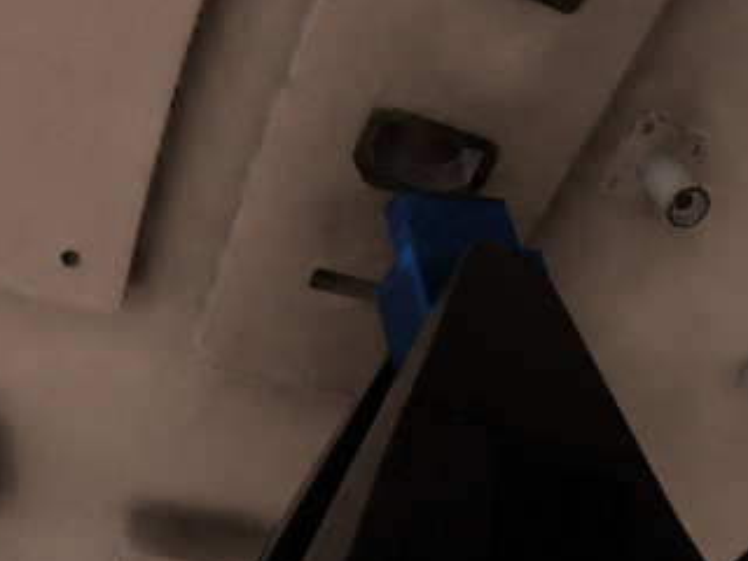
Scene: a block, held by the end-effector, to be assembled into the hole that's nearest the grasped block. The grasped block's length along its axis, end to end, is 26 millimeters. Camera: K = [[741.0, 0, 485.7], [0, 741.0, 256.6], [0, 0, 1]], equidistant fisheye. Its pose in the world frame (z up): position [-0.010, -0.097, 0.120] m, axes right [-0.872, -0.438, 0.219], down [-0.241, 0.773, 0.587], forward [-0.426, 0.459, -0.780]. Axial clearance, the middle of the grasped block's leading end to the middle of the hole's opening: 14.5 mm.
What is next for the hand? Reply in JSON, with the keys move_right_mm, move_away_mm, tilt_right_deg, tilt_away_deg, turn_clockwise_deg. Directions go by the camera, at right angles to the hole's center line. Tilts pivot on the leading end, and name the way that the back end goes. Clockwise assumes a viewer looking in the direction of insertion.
{"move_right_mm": -0.3, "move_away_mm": -0.3, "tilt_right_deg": 0, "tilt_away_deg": -22, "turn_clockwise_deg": 0}
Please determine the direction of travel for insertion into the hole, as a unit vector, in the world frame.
[0.00, 0.00, -1.00]
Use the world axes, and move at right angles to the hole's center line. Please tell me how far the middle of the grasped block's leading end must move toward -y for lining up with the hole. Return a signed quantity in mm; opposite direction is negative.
0
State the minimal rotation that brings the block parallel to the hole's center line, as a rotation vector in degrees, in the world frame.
[17, 14, 0]
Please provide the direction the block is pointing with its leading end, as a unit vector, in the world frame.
[0.23, -0.29, -0.93]
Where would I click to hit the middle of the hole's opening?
(423, 162)
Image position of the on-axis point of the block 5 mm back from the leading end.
(448, 239)
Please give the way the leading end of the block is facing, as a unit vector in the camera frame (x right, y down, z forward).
[-0.28, -0.83, 0.49]
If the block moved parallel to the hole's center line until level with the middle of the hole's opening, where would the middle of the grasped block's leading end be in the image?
(425, 163)
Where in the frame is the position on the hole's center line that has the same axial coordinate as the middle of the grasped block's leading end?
(437, 210)
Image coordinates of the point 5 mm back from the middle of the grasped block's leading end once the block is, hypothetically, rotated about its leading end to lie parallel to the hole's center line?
(446, 230)
